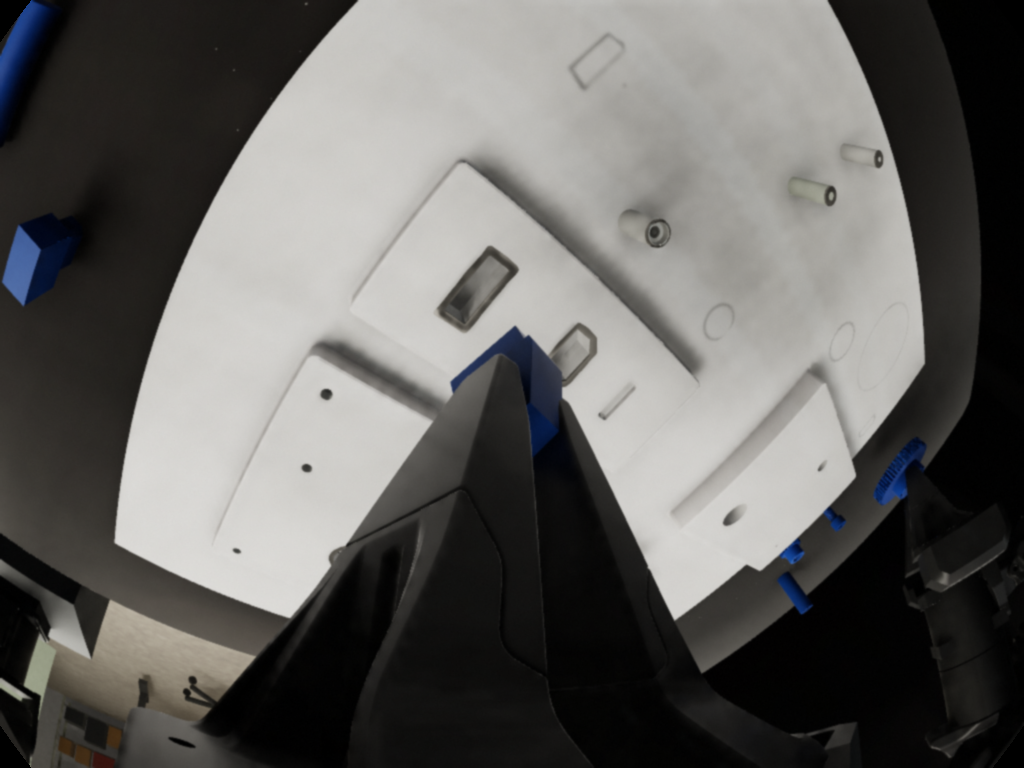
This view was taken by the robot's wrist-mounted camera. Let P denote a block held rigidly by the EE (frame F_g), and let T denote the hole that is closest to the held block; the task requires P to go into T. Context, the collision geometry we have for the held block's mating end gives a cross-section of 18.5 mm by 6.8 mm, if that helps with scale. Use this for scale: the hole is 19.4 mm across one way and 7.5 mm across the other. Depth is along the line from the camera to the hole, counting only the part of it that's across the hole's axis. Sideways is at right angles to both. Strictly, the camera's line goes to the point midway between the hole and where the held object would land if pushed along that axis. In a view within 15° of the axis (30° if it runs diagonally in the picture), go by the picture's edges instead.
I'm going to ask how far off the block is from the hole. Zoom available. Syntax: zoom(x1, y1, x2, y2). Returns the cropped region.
zoom(350, 210, 590, 450)
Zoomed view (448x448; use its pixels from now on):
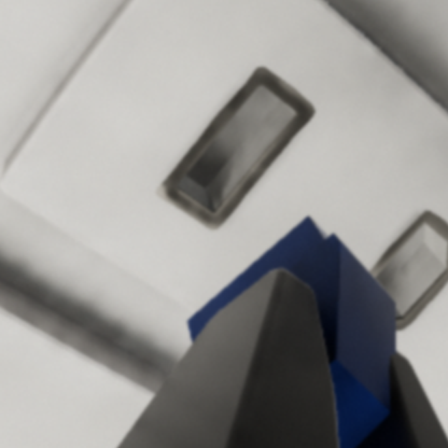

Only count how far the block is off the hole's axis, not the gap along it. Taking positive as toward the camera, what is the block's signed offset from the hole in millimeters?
-5.3 mm

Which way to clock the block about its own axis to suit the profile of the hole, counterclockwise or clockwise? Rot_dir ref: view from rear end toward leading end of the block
counterclockwise

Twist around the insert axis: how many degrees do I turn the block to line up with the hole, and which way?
9.6°, counterclockwise

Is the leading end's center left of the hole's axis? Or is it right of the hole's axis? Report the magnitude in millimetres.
left, 4.1 mm

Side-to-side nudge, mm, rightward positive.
4.1 mm

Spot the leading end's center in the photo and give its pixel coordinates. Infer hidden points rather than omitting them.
(265, 287)

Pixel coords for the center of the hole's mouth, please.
(236, 150)

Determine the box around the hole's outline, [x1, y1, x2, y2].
[174, 83, 299, 214]

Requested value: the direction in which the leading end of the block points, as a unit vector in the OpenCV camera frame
[-0.24, -0.50, 0.84]

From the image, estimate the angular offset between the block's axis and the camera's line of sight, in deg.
29.7°

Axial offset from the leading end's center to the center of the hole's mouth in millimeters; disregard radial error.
29.8 mm

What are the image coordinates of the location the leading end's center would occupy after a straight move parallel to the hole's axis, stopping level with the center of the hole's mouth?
(225, 192)
